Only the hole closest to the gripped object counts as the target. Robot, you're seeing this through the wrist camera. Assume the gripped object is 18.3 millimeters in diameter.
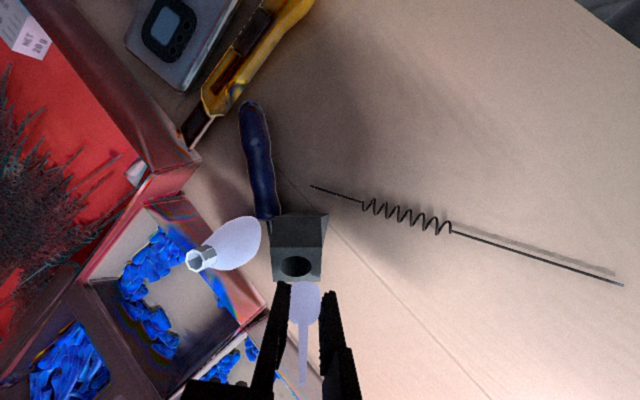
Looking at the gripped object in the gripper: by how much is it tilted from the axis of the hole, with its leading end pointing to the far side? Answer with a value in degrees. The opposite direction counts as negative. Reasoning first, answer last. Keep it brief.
If it were straight, the gripped object would be seen about 55° from end-on
It's seen about 53° from end-on
Its rear end leans 55 - 53 = 2° to the near side, so its leading end points to the far side
Answer: 2
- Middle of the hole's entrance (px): [295, 266]
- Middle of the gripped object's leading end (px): [303, 291]
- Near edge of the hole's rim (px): [296, 256]
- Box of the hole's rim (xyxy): [279, 256, 311, 277]
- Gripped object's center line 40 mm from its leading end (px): [302, 371]
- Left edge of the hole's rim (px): [279, 266]
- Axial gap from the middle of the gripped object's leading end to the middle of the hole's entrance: 18.7 mm
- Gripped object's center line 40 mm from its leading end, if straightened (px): [302, 372]
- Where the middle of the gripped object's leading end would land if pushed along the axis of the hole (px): [304, 264]
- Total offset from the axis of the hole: 5.4 mm
